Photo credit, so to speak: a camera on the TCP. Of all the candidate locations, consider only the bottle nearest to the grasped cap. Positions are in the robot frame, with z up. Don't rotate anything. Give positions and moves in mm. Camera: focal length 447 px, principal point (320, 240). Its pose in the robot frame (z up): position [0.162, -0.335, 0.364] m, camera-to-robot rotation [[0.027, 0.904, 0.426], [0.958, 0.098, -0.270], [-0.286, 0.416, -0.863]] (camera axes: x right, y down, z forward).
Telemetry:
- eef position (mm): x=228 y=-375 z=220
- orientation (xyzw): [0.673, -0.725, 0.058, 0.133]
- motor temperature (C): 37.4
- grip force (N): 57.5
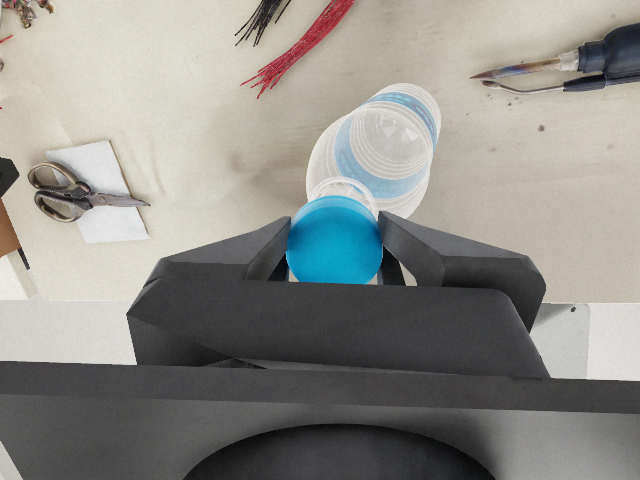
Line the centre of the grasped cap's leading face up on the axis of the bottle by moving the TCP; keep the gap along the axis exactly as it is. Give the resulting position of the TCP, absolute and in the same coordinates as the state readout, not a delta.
x=232 y=-381 z=220
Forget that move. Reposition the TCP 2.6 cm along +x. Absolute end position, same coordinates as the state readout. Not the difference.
x=254 y=-375 z=220
